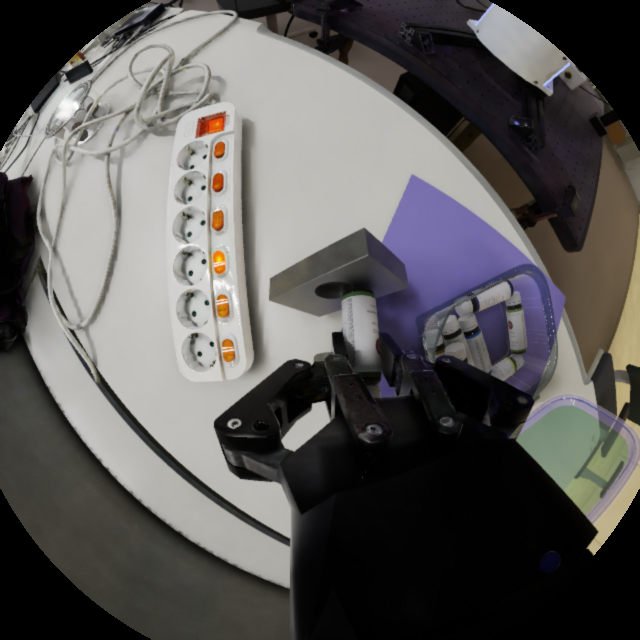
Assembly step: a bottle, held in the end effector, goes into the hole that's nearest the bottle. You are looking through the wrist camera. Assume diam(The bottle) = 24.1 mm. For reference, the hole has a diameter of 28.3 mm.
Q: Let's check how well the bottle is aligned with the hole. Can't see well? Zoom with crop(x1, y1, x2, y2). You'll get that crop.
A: crop(290, 280, 430, 420)
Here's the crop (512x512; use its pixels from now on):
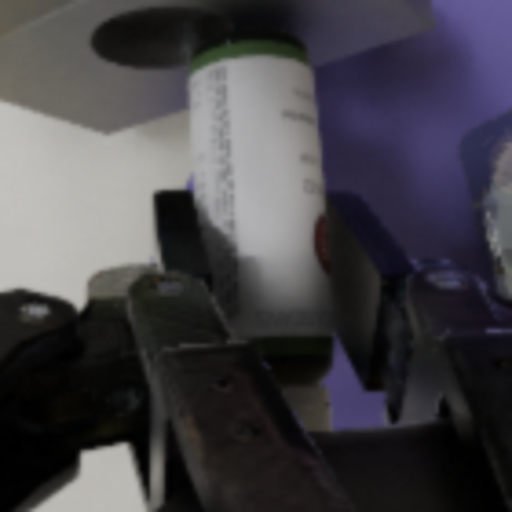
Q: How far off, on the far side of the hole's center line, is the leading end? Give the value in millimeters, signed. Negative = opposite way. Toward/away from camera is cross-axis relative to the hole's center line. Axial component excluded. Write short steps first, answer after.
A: Leading end at [248, 47], hole at [163, 39]
Gap along the axis ≈ 1.9 mm
Pushed straight in, it lands at [247, 39]
Its miss has a component of 6.2 px further from the camera
Scale that way ≈ 2.16 px/mm
Offset = 6.2 / 2.16 = 2.9 mm
Answer: 2.9
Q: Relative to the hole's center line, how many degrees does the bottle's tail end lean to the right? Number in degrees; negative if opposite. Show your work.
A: Leading end at [248, 47]
50 mm back along its center line: [265, 305]
If it were straight, that would be at [270, 304]
The difference has a component of 5.5 px to the left
At about 5.56 px/mm, that's 5.5 / 5.56 = 1.0 mm
Its tail end leans asin(1.0 / 50) = 1° that way, so its leading end points to the right
Answer: -1
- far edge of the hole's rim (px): [168, 68]
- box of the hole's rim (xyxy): [90, 6, 235, 69]
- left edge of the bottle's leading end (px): [190, 51]
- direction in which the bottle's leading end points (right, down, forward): [-0.02, -0.95, 0.31]
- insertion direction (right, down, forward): [-0.04, -0.95, 0.32]
